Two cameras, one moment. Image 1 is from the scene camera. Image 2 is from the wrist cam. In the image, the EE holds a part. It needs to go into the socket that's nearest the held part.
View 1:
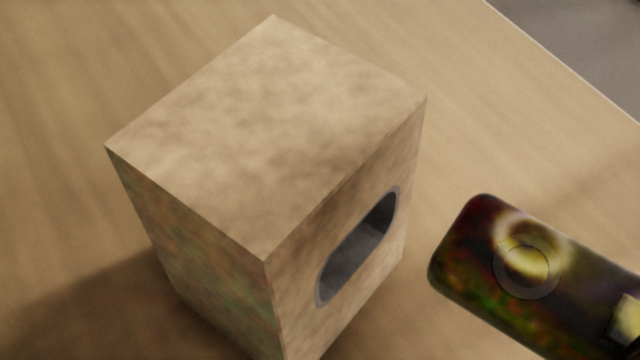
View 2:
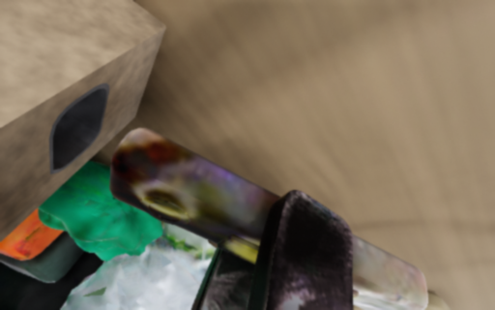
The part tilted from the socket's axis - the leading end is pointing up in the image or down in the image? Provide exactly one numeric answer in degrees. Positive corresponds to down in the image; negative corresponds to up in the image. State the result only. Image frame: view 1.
1.1
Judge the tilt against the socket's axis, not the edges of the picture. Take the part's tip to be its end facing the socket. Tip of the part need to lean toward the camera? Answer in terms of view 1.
No
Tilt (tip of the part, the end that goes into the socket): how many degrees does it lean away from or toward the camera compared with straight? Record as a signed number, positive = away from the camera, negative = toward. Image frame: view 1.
-6.2°
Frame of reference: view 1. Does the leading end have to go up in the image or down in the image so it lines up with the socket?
down
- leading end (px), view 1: [447, 232]
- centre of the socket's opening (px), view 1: [359, 246]
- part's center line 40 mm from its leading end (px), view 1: [616, 331]
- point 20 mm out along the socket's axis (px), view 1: [429, 292]
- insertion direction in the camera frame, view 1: [-0.78, -0.49, 0.40]
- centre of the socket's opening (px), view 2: [80, 130]
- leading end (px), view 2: [118, 158]
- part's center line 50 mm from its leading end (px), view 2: [272, 232]
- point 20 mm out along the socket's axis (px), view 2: [137, 166]
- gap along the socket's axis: 16.5 mm
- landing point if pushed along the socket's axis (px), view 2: [60, 123]
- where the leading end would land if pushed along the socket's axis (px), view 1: [388, 196]
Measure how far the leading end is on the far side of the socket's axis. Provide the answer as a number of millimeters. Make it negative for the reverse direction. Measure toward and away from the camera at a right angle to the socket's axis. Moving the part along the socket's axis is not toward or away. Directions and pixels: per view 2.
-13.9
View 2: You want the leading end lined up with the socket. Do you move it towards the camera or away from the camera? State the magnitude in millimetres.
away, 13.9 mm
